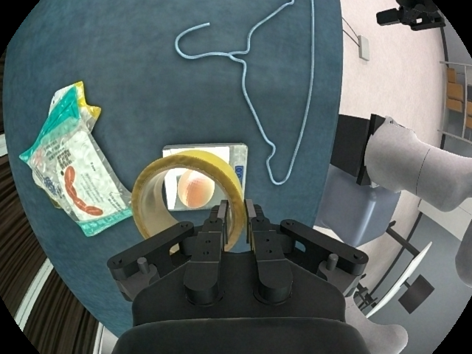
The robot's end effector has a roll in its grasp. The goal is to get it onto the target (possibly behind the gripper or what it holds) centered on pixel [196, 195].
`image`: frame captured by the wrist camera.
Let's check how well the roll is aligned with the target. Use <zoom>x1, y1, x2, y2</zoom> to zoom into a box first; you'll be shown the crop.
<zoom>120, 130, 270, 280</zoom>
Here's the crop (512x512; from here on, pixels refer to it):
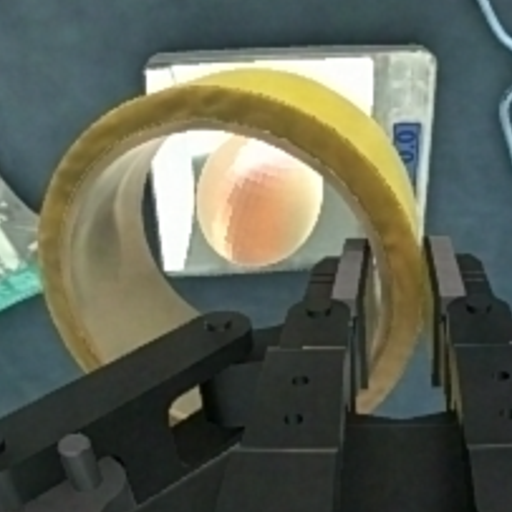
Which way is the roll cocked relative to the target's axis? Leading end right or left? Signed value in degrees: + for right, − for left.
13
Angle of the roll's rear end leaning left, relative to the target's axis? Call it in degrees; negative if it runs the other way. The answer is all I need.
13
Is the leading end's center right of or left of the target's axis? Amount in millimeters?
left, 1.0 mm
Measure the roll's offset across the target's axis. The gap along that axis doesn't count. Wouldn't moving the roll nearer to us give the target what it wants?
No
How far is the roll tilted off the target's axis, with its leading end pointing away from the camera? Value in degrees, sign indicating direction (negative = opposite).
9
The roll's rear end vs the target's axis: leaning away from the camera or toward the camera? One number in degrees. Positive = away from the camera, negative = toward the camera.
-9
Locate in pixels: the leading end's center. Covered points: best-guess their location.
(258, 224)
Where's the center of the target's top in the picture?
(261, 222)
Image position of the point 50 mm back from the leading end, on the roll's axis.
(217, 290)
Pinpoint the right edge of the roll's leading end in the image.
(416, 229)
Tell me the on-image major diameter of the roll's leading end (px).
309 px
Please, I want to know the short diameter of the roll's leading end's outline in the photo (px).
285 px
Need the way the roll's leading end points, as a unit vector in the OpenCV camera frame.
[0.00, -0.23, 0.97]
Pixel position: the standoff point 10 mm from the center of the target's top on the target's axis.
(261, 235)
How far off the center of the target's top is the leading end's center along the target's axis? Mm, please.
22.8 mm
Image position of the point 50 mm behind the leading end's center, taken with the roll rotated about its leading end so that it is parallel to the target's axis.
(262, 316)
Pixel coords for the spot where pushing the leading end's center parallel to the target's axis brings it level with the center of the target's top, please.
(257, 195)
